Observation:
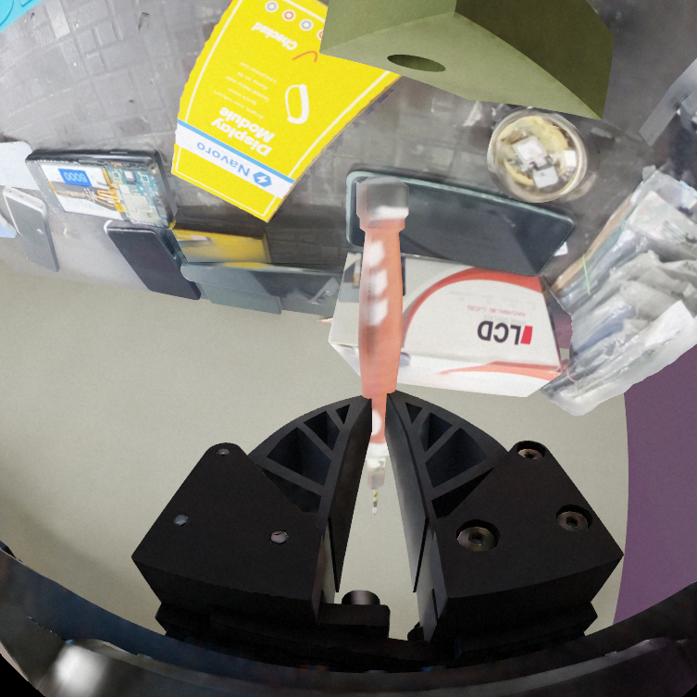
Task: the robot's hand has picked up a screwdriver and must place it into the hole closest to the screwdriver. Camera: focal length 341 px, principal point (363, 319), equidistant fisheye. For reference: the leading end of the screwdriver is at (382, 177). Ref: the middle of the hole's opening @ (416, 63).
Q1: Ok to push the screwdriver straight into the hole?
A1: Not yet. Swing the screwdriver's tail end 10° left and 11° to the far side, pivoting on its leading end. Shift the screwdriver 3 mm right and 4 mm to the near side. Then push it straight in.
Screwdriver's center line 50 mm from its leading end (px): (379, 339)
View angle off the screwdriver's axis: 84°
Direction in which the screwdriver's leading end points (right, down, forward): [0.01, -0.95, -0.32]
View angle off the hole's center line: 76°
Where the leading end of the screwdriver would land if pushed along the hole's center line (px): (404, 64)
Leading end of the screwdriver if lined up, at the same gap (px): (394, 180)
